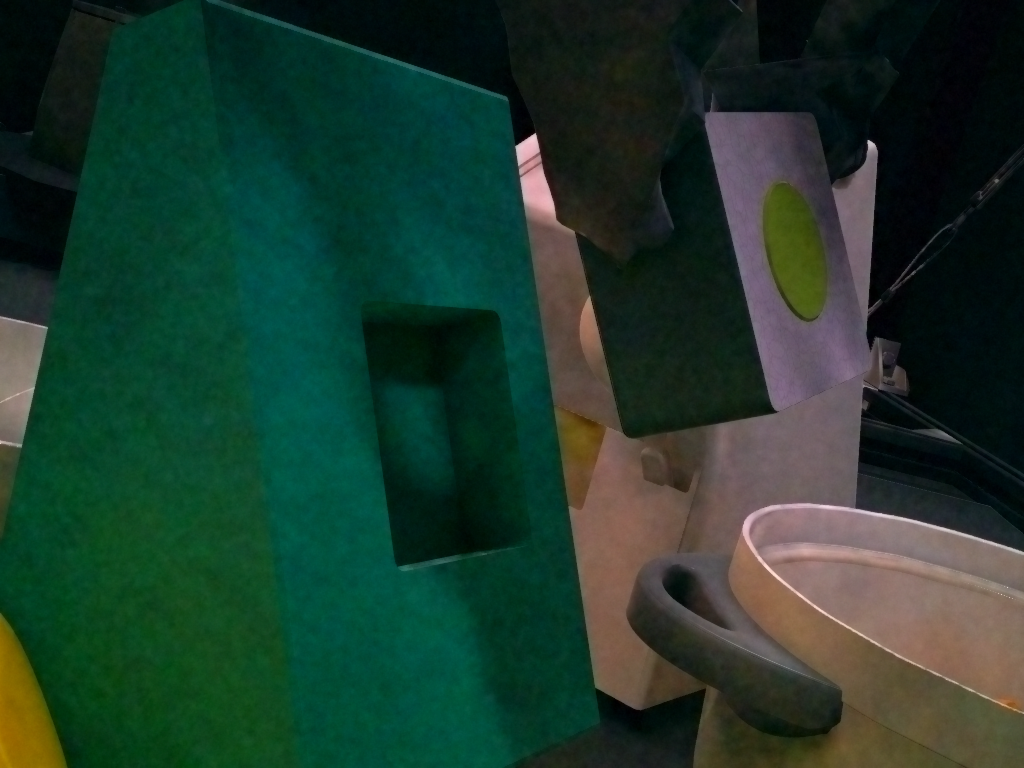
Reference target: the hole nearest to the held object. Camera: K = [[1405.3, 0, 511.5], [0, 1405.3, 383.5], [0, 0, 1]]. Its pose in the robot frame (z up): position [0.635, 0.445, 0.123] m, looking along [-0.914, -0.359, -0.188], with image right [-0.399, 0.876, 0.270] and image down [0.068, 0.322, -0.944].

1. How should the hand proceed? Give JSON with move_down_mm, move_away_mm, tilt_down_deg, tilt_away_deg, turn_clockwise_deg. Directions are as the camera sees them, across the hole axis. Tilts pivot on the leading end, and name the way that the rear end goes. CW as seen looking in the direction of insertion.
{"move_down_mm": 14.5, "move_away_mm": -3.2, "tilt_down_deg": 1, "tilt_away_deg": 4, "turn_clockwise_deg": 8}
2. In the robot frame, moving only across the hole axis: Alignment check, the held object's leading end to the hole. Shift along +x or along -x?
+x
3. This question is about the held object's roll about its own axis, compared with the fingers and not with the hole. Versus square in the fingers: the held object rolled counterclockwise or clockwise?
counterclockwise
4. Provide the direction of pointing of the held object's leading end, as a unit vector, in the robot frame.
[-0.18, -0.85, -0.49]
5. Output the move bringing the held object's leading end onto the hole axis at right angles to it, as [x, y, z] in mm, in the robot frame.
[2.8, 6.8, -13.0]
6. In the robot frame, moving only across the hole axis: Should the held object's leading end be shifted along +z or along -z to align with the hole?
-z
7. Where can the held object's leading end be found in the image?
(654,286)
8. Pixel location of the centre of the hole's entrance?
(452,430)
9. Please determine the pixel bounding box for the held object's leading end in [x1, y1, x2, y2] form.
[553, 151, 739, 442]
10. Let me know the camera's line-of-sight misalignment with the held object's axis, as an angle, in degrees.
62°
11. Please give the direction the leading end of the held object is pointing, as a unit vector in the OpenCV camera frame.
[-0.81, 0.18, 0.56]
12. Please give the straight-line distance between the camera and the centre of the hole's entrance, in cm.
20.9 cm
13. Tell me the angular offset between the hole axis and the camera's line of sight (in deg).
57°
